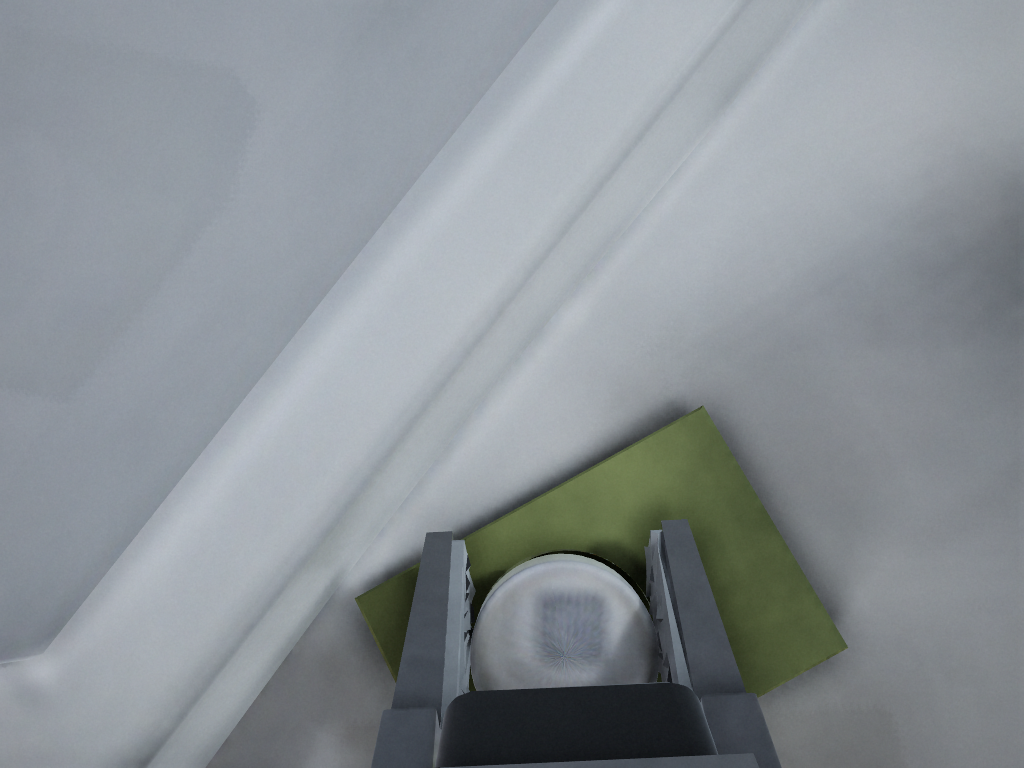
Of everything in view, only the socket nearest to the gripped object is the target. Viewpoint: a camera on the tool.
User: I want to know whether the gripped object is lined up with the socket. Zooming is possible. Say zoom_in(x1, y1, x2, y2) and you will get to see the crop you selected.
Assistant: zoom_in(380, 378, 770, 768)
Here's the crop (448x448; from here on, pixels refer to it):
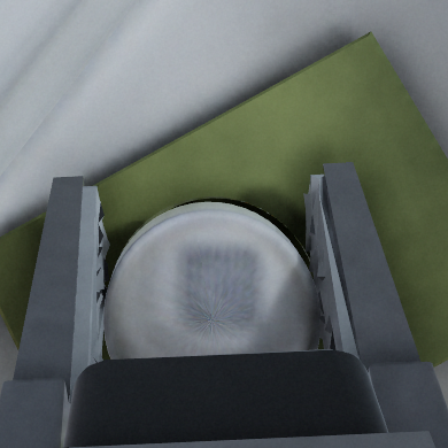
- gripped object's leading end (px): (210, 305)
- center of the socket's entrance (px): (213, 304)
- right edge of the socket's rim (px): (320, 304)
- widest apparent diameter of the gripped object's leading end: 210 px
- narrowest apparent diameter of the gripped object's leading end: 203 px
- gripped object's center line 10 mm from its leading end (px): (211, 315)
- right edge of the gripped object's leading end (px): (312, 304)
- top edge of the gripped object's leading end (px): (209, 201)
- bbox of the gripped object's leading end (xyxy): [107, 201, 312, 410]
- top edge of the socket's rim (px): (212, 196)
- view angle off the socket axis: 5°
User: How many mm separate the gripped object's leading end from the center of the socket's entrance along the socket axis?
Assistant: Unclear when looking along the axis: about 2 to 22 mm. A side view would help.
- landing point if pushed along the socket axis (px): (212, 302)
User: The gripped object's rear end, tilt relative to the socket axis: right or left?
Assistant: right
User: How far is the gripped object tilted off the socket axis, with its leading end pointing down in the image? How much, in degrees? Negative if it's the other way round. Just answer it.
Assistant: -5
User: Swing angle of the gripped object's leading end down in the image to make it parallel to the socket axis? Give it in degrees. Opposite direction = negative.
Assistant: 5
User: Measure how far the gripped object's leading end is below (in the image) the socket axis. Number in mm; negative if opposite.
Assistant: 0
